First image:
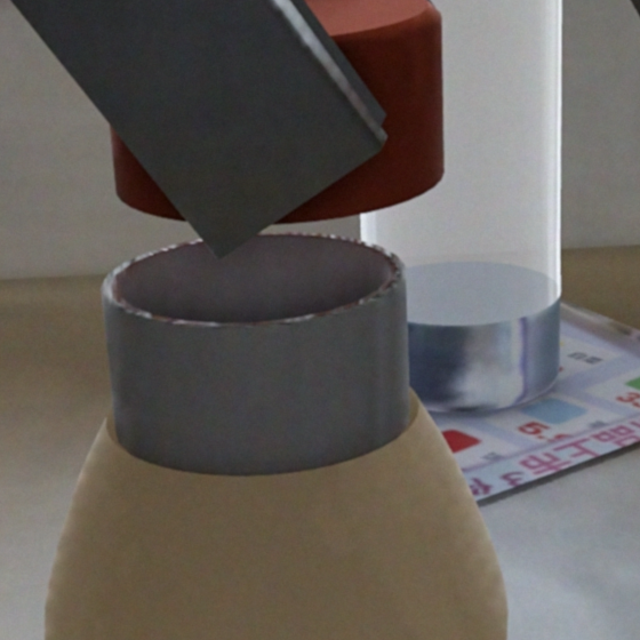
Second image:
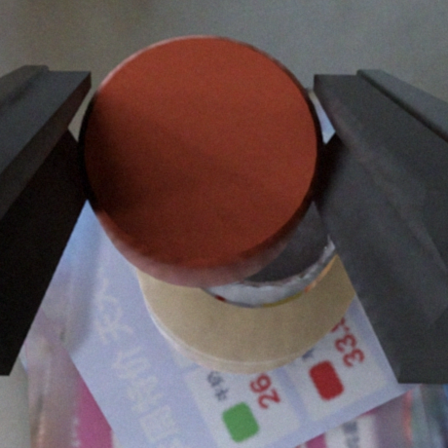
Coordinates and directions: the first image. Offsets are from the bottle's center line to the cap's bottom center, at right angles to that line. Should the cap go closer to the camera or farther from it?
Closer

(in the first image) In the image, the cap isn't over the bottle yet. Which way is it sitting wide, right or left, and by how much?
Right, 3.9 mm

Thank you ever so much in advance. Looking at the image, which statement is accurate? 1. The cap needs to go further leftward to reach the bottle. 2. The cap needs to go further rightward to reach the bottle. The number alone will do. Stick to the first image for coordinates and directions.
1

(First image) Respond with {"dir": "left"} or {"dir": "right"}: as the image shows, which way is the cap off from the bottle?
{"dir": "right"}
